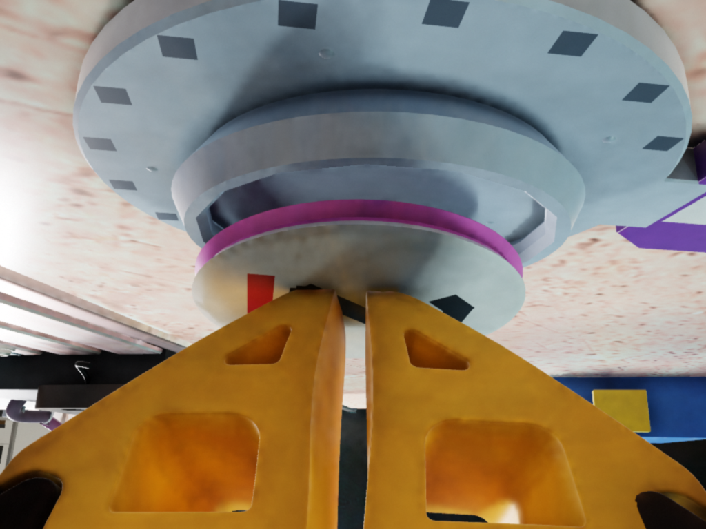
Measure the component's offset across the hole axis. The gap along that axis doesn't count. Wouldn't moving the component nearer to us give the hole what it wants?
Yes

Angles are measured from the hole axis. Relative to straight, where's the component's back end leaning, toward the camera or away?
It's leaning toward the camera.

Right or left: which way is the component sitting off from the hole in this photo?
left
